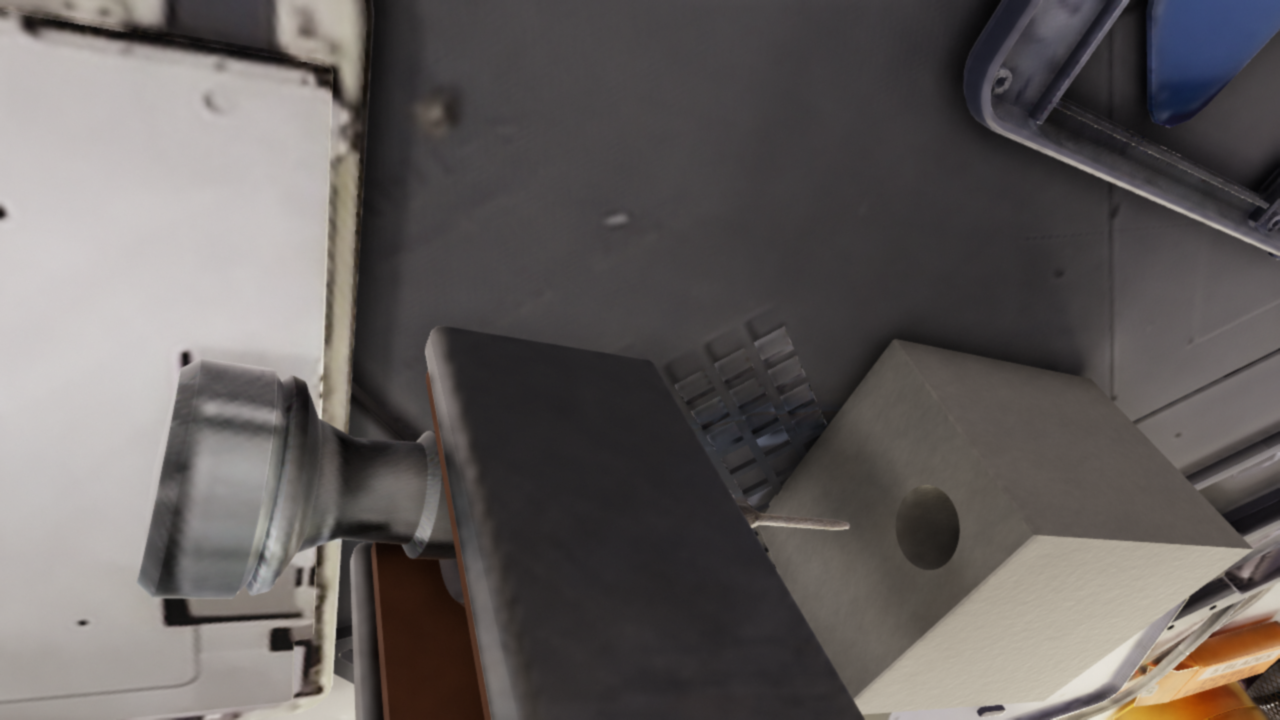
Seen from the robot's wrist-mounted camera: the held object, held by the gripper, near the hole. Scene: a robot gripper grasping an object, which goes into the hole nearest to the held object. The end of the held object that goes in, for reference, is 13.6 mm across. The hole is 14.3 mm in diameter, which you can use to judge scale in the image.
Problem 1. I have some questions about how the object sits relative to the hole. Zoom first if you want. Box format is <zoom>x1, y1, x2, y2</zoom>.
<zoom>720, 290, 1150, 720</zoom>
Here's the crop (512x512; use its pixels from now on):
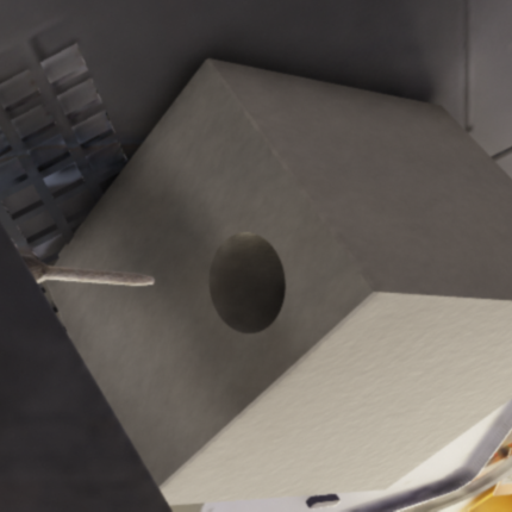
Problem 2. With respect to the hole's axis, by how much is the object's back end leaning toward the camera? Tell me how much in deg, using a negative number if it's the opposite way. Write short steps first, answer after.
If it were straight, the object would be seen about 48° from end-on
It's seen about 43° from end-on
Its back end leans 48 - 43 = 5° toward the camera, so its leading end points away from the camera
Final answer: 5
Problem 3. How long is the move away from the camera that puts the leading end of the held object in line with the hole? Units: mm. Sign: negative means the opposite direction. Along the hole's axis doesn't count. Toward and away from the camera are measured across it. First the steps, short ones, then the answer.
Leading end at (153, 280), hole at (245, 282)
Gap along the axis ≈ 21.4 mm
Pushed straight in, it lands at (271, 288)
Its miss has a component of 26.0 px toward the camera
Scale that way ≈ 5.53 px/mm
Offset = 26.0 / 5.53 = 4.7 mm
Final answer: 4.7
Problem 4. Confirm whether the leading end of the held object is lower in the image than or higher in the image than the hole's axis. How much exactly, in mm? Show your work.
Leading end at (153, 280), hole at (245, 282)
Gap along the axis ≈ 21.4 mm
Pushed straight in, it lands at (271, 288)
Its miss has a component of 4.1 px down in the image
Scale that way ≈ 7.17 px/mm
Offset = 4.1 / 7.17 = 0.6 mm
Final answer: lower, 0.6 mm
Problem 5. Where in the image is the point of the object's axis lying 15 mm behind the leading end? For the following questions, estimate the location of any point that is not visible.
(66, 273)
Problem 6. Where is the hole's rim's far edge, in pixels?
(208, 280)
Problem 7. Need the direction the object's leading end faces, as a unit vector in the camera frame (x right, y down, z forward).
[0.84, 0.17, 0.51]
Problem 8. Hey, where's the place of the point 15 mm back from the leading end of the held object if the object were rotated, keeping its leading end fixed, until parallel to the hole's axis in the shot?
(58, 274)
